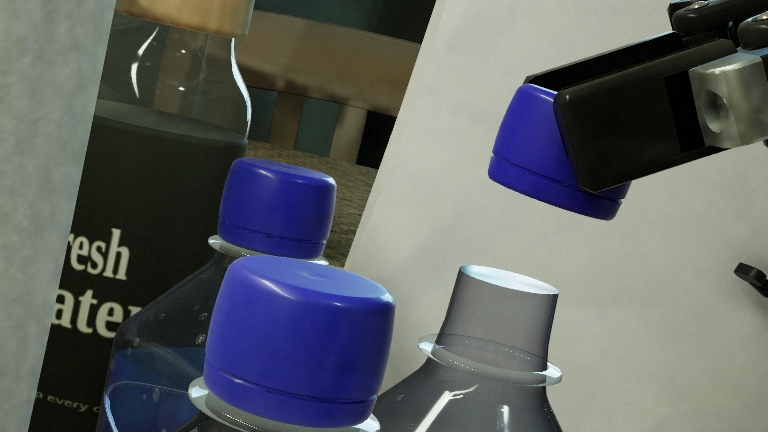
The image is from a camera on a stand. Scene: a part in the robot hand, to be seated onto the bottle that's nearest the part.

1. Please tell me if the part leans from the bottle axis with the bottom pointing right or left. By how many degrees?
Left, 6°
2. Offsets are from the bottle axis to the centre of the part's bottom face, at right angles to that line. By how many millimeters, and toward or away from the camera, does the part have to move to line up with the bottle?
6.9 mm away from the camera.
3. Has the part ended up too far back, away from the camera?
No
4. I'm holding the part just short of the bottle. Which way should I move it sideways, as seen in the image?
Left.
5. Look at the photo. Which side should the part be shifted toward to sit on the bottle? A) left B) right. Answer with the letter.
A
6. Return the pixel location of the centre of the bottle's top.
[509, 279]
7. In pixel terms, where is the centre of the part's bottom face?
[549, 198]
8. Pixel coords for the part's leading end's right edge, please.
[613, 220]
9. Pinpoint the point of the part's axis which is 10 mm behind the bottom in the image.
[565, 154]
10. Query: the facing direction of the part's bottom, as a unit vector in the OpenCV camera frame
[-0.32, 0.94, 0.14]
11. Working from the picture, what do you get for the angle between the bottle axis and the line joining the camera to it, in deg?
81°
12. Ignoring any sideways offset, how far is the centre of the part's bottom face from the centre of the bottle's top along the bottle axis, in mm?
20.4 mm
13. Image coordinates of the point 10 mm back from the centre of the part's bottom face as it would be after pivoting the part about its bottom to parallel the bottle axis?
[560, 153]
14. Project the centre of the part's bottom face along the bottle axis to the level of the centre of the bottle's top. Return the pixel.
[527, 288]
